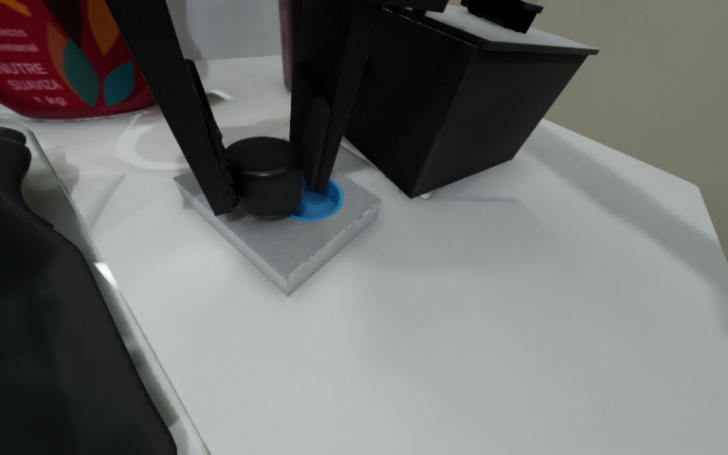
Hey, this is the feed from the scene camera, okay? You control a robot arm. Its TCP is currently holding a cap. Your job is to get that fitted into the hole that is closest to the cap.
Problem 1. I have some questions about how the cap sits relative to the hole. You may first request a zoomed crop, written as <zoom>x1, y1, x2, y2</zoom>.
<zoom>120, 40, 380, 300</zoom>
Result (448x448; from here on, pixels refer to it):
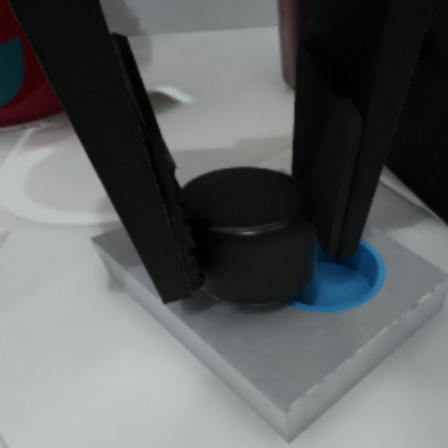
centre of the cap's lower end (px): (258, 266)
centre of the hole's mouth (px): (324, 266)
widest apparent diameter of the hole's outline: 113 px
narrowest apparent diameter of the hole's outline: 74 px
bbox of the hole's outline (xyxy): [265, 232, 378, 306]
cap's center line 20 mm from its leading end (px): (247, 205)
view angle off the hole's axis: 48 degrees
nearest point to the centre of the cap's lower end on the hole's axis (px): (324, 249)
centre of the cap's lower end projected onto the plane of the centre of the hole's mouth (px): (261, 284)
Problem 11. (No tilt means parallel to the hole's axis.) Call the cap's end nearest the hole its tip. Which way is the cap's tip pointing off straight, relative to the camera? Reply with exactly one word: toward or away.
toward
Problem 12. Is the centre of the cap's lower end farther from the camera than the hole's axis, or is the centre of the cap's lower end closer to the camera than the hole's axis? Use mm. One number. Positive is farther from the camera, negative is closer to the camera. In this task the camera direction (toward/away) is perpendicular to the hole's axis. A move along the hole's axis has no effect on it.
-7
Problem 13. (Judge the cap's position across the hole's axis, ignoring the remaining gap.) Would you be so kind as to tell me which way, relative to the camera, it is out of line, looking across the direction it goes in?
Toward the camera
